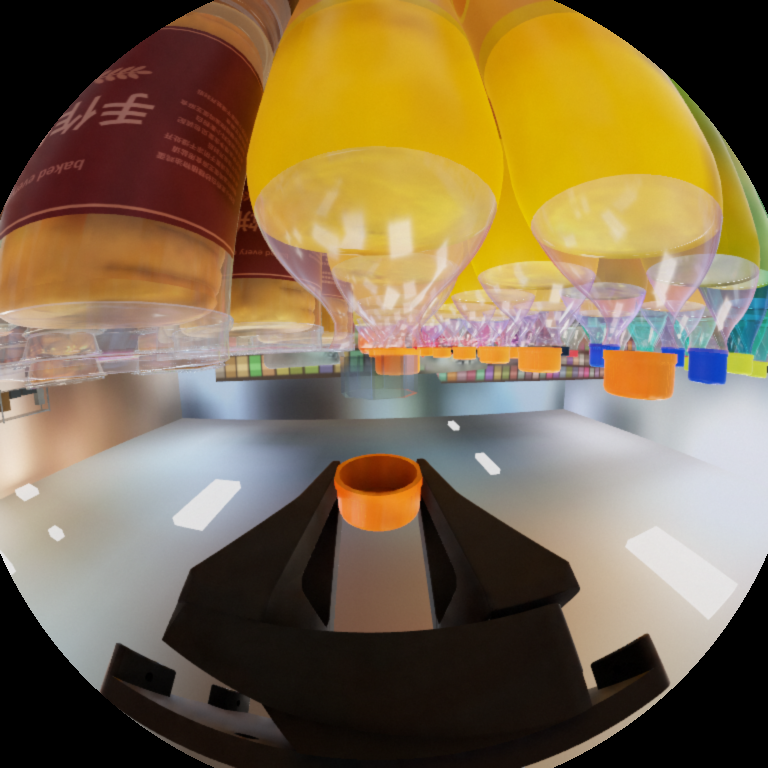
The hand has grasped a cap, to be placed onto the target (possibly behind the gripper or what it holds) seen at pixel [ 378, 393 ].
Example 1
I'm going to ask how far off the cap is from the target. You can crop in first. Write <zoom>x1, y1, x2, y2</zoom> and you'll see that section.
<zoom>240, 330, 460, 550</zoom>
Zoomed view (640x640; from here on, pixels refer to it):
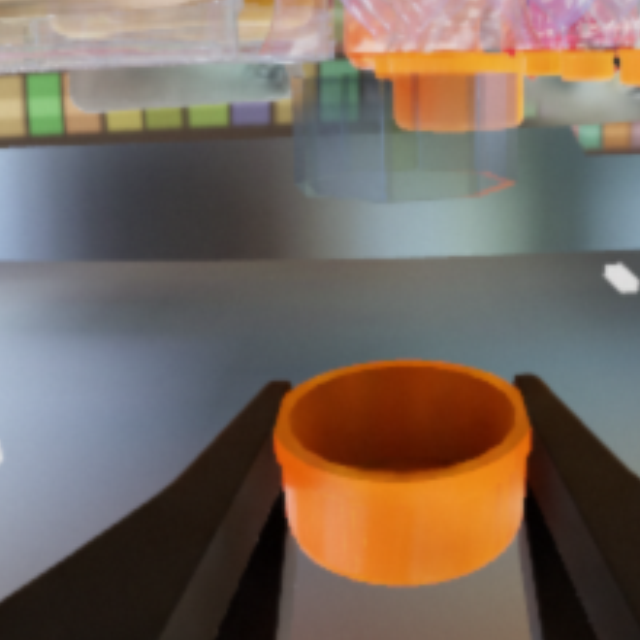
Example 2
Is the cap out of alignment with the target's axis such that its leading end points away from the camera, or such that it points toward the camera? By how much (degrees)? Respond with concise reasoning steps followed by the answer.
Leading end at (402, 413)
10 mm back along its center line: (404, 481)
If it were straight, that would be at (404, 484)
The difference has a component of 2.6 px away from the camera
At about 3.76 px/mm, that's 2.6 / 3.76 = 0.7 mm
Its rear end leans asin(0.7 / 10) = 4° that way, so its leading end points toward the camera
Final answer: Toward, 4°
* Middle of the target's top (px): (404, 183)
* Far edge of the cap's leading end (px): (401, 359)
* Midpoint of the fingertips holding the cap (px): (403, 411)
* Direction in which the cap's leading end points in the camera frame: [-0.02, -0.98, -0.19]
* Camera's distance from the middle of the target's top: 9.8 cm
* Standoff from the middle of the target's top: 28.0 mm
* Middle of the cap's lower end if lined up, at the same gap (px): (409, 405)
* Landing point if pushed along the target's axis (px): (396, 186)
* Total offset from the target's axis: 2.5 mm
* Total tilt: 4°
